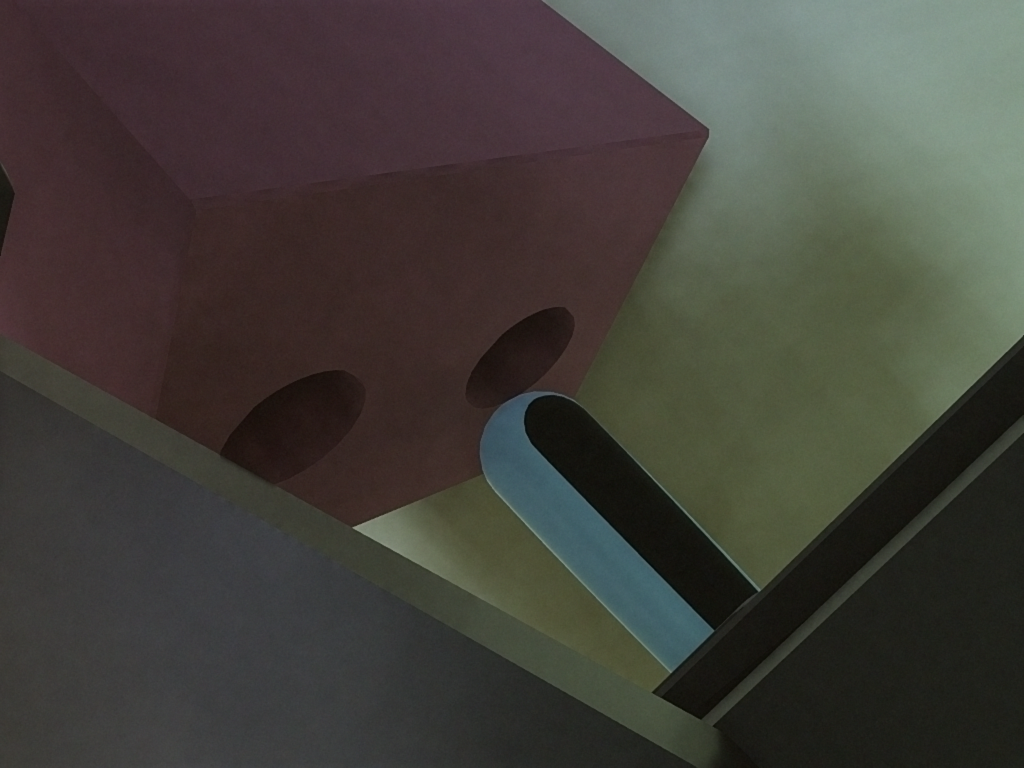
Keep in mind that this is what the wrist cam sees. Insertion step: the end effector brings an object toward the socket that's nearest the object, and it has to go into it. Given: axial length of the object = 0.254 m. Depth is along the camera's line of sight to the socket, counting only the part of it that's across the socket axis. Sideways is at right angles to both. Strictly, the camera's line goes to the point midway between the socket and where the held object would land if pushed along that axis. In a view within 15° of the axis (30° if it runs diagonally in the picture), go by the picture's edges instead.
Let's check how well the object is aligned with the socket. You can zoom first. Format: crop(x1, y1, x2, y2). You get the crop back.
crop(250, 200, 800, 750)
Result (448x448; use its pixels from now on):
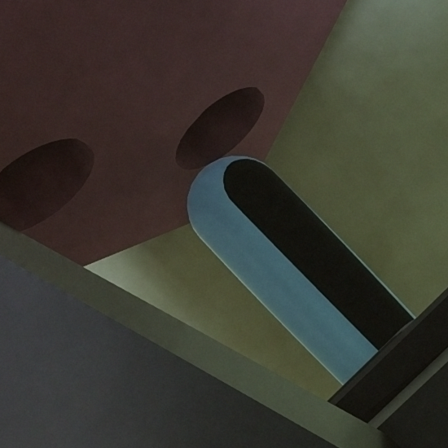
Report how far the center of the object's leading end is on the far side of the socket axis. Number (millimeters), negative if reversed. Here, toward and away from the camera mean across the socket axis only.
-6
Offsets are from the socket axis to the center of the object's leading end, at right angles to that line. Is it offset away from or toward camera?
Toward
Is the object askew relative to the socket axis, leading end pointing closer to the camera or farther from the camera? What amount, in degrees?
Closer, 8°
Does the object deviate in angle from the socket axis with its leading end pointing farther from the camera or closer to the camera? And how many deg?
Closer, 8°
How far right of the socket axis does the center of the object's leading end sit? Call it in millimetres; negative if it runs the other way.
-6
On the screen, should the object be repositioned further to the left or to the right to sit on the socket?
It should be repositioned further to the right.
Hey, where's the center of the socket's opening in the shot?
(221, 129)
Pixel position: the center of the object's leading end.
(204, 170)
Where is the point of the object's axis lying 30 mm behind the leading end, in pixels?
(351, 325)
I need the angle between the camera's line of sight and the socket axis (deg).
64°
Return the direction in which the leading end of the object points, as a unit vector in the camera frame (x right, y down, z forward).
[-0.66, -0.69, 0.29]
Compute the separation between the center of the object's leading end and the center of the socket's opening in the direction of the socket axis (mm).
6 mm
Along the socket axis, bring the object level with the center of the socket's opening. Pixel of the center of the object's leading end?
(180, 145)
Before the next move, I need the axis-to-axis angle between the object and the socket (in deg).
8°
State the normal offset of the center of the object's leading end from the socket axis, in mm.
8 mm
